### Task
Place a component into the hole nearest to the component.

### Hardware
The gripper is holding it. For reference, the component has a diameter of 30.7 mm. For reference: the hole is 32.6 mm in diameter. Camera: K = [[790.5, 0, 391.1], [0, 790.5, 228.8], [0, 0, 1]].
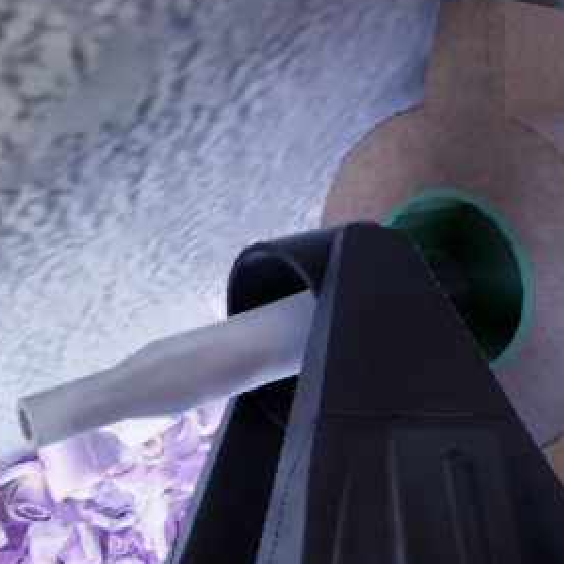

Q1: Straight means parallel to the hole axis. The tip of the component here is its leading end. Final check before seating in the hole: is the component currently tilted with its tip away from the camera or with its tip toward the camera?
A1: It is tilted with its tip 11° toward the camera.
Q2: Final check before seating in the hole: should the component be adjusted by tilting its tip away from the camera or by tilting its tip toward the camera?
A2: It should be adjusted by tilting its tip 11° away from the camera.
